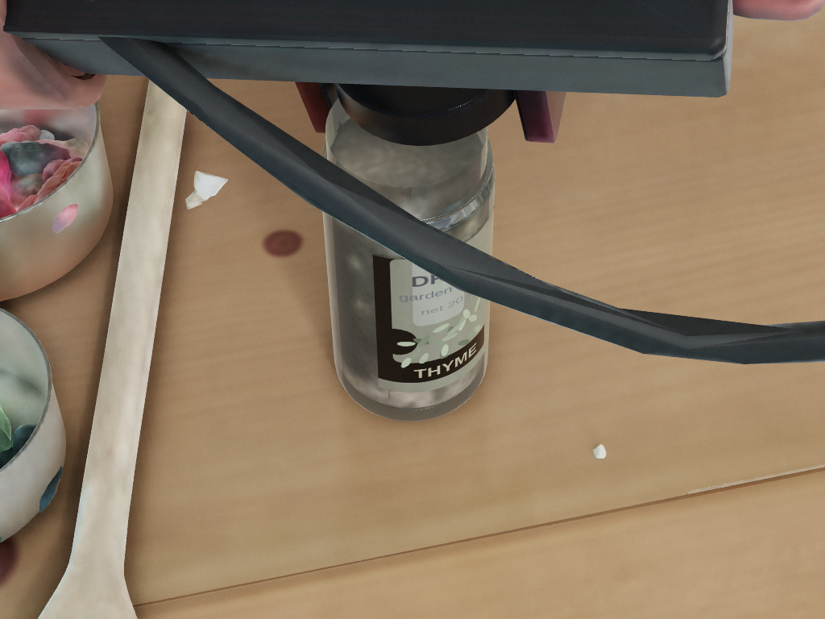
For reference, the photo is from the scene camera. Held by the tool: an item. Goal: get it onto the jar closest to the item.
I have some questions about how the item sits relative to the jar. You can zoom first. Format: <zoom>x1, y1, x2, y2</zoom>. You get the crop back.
<zoom>210, 0, 570, 360</zoom>
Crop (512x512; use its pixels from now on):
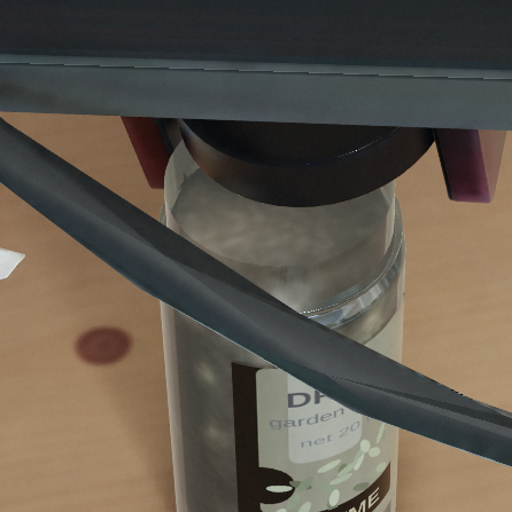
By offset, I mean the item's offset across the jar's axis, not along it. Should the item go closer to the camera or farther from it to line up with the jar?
Closer
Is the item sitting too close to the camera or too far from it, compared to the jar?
Too far
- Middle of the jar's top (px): [279, 180]
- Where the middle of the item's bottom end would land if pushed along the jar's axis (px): [314, 121]
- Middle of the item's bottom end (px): [314, 94]
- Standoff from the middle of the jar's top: 6 mm
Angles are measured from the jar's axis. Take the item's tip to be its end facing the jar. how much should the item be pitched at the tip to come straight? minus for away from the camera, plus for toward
+8°
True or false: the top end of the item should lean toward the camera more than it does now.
False
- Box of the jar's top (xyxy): [163, 100, 394, 266]
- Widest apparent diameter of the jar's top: 232 px
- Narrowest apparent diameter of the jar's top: 165 px
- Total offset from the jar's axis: 14 mm
